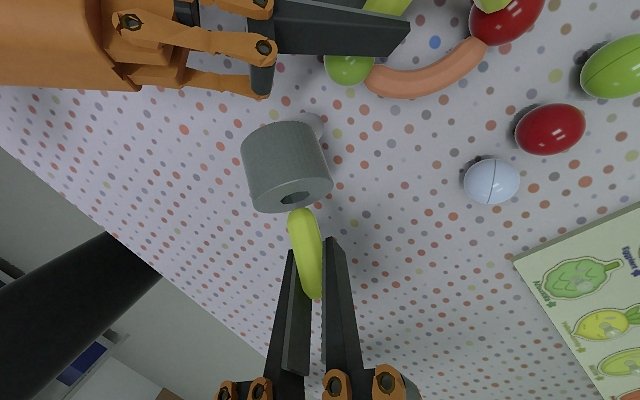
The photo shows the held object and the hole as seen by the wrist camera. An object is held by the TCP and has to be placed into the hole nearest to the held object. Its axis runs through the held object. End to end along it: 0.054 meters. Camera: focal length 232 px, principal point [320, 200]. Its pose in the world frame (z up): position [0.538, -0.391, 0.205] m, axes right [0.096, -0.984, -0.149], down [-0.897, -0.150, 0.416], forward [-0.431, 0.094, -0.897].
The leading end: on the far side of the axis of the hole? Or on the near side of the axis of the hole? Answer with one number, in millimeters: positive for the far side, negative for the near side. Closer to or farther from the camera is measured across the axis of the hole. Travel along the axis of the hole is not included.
1.8
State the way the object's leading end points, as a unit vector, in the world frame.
[0.71, 0.43, -0.56]
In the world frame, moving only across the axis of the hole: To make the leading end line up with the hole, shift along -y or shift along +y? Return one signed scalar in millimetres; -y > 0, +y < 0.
0.2
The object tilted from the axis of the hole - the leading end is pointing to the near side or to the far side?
Near side
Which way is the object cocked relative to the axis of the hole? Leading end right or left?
Right
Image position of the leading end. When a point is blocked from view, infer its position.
[298, 210]
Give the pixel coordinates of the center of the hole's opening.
[295, 197]
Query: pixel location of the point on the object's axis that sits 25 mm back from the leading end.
[308, 248]
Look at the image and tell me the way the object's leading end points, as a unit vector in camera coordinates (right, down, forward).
[-0.27, -0.93, 0.24]
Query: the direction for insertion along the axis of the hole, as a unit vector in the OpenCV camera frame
[-0.30, -0.91, 0.29]
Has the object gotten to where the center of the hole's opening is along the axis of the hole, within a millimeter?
No
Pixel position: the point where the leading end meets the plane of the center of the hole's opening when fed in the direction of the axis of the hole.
[295, 198]
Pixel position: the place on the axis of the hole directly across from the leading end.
[298, 209]
